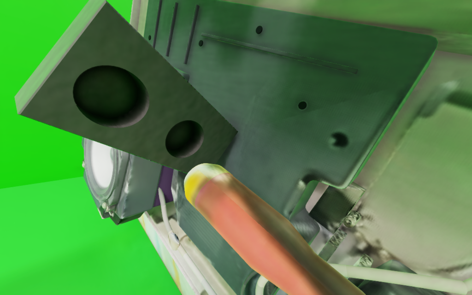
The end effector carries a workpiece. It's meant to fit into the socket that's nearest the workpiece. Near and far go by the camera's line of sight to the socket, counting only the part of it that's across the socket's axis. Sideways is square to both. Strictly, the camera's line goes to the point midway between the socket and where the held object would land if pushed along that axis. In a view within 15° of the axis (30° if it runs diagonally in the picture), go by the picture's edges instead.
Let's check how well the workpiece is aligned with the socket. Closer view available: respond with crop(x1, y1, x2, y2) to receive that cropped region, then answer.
crop(130, 15, 410, 295)
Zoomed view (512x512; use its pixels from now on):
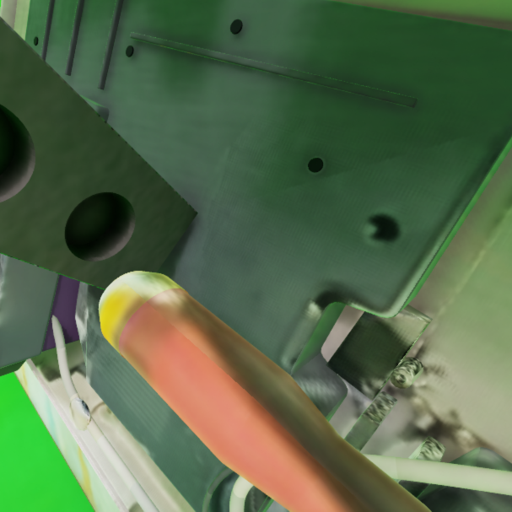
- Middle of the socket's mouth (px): (103, 228)
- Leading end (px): (125, 295)
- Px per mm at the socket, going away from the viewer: 1.9
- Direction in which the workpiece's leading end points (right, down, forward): [-0.70, -0.50, 0.52]
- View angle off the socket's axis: 44°
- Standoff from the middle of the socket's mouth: 31.0 mm
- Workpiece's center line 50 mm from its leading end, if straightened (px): (238, 398)
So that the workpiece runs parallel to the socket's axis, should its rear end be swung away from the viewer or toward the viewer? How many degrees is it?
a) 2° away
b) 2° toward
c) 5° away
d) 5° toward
b
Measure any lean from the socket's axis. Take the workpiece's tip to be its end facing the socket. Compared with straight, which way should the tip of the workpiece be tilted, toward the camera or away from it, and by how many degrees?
Away from the camera, 2°
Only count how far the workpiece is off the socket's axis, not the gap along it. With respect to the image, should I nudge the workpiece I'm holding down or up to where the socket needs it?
up
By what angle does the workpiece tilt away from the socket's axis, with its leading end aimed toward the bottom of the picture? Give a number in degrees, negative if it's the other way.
-1
